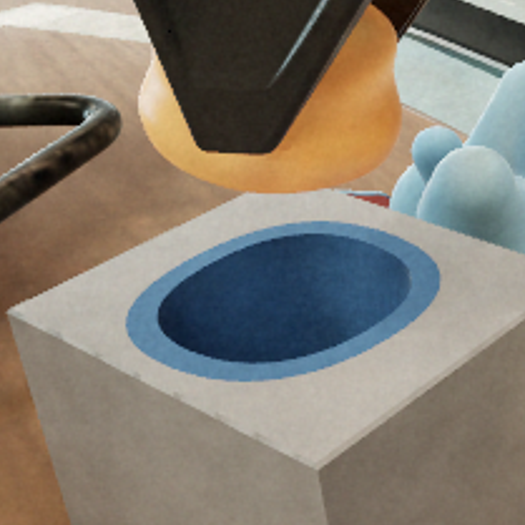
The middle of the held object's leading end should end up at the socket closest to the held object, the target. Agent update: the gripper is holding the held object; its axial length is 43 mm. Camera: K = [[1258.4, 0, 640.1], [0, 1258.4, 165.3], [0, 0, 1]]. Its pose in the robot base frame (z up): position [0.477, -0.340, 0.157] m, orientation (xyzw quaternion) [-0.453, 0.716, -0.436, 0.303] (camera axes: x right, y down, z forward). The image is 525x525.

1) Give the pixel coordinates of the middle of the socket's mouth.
(287, 293)
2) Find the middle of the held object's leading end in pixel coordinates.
(274, 134)
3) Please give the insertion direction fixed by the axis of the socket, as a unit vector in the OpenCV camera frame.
[0.04, 0.90, 0.44]
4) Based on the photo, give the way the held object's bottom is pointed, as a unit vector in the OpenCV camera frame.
[-0.18, 0.85, 0.50]
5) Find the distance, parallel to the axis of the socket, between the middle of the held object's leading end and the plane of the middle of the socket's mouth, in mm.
27.0 mm
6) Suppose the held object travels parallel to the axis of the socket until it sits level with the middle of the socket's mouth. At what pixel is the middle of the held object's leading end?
(300, 281)
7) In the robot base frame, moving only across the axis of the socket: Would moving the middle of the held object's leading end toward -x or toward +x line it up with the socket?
-x
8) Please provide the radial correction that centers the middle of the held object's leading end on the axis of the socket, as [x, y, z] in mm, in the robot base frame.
[-2.7, 2.7, 0.0]
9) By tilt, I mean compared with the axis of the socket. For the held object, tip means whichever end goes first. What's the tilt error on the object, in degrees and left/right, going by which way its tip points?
10.5° left
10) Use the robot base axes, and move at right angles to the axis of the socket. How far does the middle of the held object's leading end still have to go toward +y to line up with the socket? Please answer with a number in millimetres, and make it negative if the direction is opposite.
2.7
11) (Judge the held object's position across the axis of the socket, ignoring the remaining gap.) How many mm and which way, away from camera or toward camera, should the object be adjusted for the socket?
2.9 mm toward the camera.
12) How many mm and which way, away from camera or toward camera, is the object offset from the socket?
2.9 mm away from the camera.
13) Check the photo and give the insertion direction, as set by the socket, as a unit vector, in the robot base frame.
[0.00, 0.00, -1.00]
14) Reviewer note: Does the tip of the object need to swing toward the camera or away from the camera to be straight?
The tip needs to swing 8.3° toward the camera.
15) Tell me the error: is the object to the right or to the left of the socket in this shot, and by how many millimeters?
To the right, 2.5 millimeters
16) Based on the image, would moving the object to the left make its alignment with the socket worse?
No
